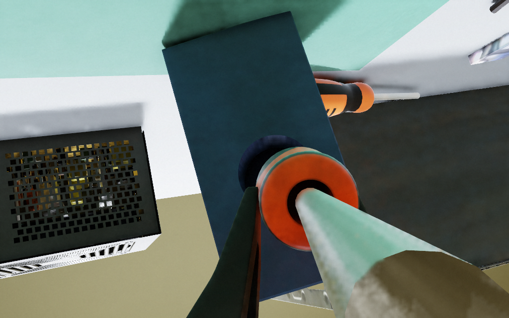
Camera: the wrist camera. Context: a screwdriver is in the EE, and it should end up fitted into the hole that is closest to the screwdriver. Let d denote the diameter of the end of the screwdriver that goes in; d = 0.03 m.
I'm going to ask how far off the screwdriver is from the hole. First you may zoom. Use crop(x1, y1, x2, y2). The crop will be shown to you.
crop(170, 60, 390, 280)
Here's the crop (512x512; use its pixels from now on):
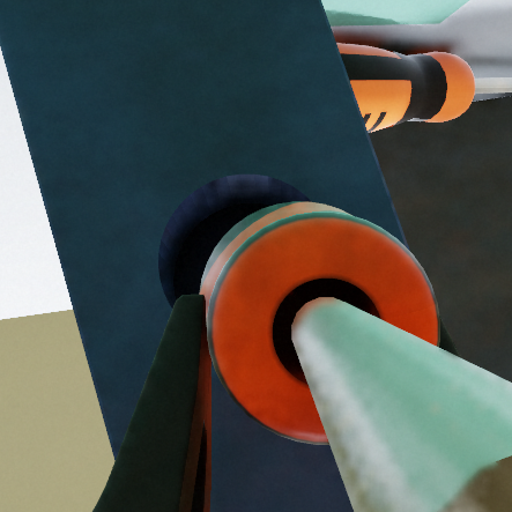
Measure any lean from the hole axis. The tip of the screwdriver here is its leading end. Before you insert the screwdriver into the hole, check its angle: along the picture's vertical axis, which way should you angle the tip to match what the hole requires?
Down
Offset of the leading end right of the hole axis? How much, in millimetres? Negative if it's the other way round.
8.9
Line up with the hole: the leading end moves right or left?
left
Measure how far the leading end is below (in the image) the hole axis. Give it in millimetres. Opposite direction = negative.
7.1
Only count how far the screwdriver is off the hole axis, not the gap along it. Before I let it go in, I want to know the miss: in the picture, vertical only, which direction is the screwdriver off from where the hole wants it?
Down
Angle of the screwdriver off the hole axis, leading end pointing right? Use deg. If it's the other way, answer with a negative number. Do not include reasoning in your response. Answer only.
-1
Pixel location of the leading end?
(290, 292)
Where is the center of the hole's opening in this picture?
(246, 259)
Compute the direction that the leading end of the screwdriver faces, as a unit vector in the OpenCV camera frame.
[0.07, 0.03, 1.00]
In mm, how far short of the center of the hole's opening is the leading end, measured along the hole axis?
Unclear from nearly end-on: about 0 to 11 mm. A side view would help.
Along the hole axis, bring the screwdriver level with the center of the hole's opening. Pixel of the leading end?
(290, 293)
